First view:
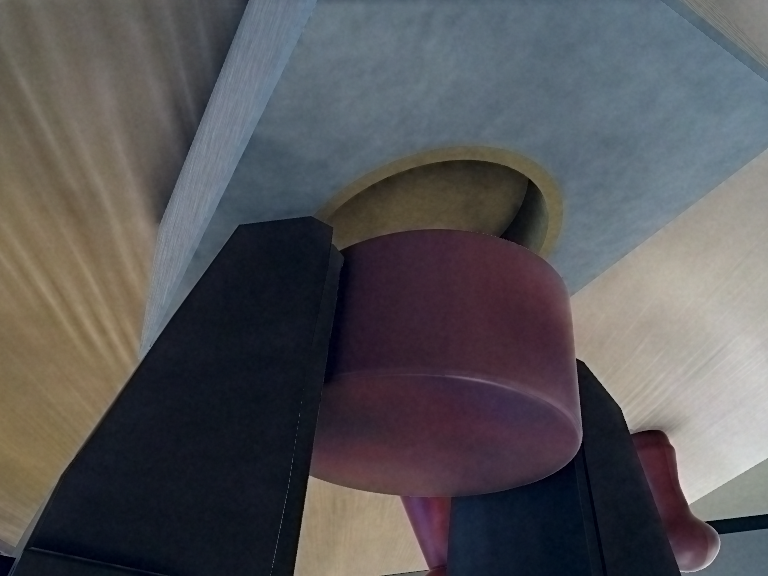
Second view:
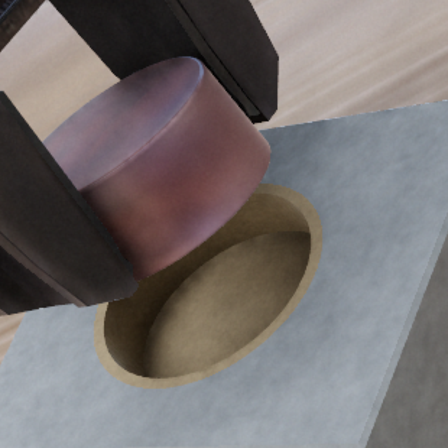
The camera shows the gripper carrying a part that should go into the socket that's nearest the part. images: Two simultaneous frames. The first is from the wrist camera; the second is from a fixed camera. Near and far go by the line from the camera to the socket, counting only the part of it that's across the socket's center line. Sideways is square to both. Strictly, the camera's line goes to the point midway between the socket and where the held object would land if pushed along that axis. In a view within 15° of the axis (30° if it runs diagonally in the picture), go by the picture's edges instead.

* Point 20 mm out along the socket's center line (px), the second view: (125, 209)
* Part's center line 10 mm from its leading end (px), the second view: (133, 166)
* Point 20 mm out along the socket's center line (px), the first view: (444, 380)
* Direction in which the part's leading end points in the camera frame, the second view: [0.61, 0.71, 0.34]
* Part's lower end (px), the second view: (172, 213)
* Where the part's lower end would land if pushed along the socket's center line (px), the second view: (222, 262)
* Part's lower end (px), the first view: (421, 323)

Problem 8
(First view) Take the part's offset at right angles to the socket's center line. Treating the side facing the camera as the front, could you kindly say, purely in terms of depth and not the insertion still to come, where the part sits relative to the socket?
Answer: In front of it
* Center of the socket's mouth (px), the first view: (420, 264)
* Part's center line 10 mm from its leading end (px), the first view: (414, 391)
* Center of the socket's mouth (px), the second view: (204, 283)
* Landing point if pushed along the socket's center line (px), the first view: (406, 249)

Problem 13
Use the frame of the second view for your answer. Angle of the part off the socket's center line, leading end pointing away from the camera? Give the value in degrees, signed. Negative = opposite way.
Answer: -12.8

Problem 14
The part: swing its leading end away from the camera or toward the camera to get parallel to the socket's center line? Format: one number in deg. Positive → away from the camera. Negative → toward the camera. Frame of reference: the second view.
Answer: 12.8
